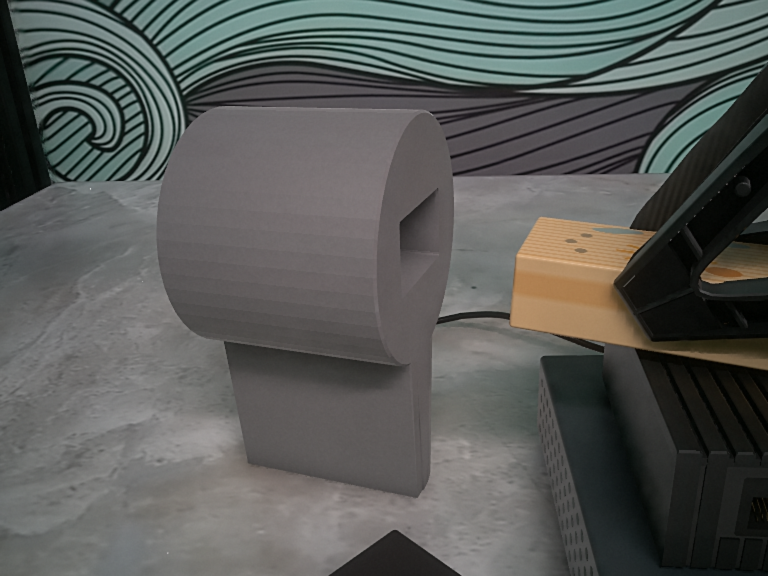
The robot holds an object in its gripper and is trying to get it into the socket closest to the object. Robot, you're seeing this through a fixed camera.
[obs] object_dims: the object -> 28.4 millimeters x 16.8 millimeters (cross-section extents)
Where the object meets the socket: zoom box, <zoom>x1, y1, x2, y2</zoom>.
<zoom>340, 50, 700, 410</zoom>
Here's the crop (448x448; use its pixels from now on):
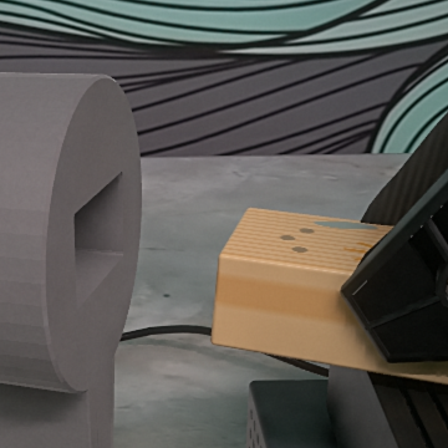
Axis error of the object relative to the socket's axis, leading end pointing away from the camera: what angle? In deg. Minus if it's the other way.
-1
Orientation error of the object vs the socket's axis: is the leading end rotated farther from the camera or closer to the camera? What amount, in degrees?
1° closer
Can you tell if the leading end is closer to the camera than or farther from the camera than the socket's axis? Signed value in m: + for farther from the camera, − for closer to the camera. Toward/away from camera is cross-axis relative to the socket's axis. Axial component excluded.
0.001
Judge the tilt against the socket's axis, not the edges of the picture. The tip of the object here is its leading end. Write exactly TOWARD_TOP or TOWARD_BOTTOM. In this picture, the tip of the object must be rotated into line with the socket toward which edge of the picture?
TOWARD_BOTTOM
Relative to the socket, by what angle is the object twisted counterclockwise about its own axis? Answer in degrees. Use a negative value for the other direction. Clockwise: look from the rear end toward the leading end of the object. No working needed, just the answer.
-1
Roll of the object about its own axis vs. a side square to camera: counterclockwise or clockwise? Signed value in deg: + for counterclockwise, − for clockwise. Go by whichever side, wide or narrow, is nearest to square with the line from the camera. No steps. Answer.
21
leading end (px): [229, 272]
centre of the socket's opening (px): [100, 237]
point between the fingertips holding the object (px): [378, 291]
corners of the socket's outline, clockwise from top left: [73, 214], [122, 170], [123, 255], [76, 310]
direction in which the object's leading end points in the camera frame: [-0.94, -0.15, 0.32]
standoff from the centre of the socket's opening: 0.024 m
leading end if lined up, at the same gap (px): [230, 247]
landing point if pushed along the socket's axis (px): [100, 260]
